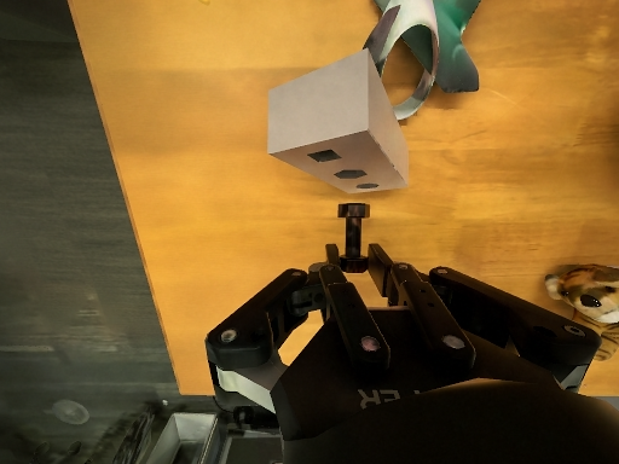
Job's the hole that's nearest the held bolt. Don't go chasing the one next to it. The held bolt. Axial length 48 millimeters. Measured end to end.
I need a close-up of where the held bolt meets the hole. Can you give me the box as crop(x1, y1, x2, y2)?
crop(280, 140, 420, 280)
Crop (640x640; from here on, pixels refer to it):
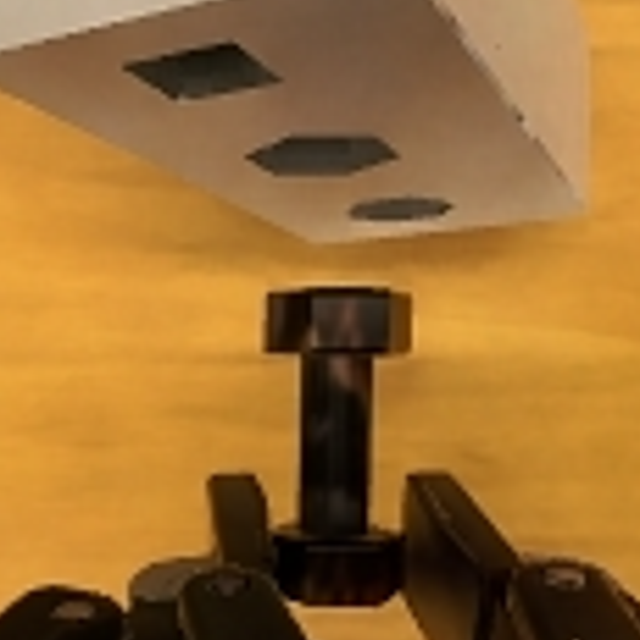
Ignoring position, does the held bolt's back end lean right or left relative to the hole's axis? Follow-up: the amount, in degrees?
left, 1°
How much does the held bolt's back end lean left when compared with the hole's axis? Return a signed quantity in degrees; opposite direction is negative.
1
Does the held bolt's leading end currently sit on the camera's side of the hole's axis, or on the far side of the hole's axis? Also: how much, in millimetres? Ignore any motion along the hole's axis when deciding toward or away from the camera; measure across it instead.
Unclear from this view: probably between 0.0 mm and 12.0 mm to the far side. A closer look or another angle would help.
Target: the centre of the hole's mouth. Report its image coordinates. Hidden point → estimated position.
x=321, y=156
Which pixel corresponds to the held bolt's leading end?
x=339, y=288
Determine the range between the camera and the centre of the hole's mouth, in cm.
16.5 cm
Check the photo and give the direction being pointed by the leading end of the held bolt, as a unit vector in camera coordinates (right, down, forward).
[0.01, -1.00, -0.08]
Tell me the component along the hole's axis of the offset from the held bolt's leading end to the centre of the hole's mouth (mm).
18.7 mm
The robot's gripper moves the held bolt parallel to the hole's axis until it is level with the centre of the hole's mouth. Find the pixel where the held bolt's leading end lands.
x=339, y=168
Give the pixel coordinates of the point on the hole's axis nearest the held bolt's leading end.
x=321, y=280
